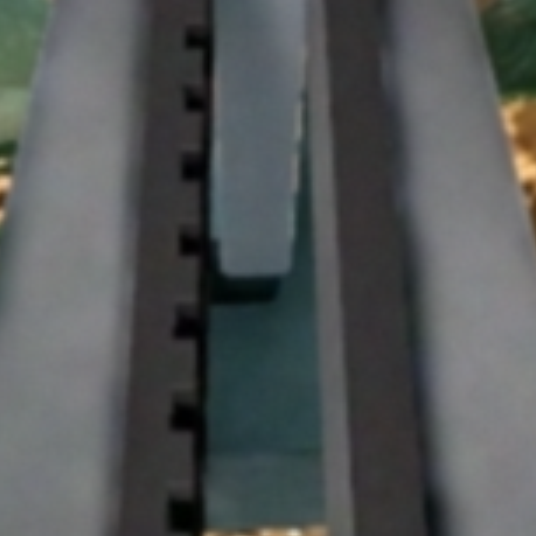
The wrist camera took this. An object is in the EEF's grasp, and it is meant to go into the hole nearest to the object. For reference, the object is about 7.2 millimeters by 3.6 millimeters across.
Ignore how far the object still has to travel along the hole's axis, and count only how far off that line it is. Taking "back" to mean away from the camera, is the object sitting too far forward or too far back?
too far forward
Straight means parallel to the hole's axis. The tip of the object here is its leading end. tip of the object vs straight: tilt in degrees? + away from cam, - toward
-2°
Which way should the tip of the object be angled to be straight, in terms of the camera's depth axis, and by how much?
Away from the camera, 2°
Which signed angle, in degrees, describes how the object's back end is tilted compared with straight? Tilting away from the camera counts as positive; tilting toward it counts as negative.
+2°
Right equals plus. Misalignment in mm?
3 mm
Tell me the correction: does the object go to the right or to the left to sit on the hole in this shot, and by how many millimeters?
To the left, 3 millimeters
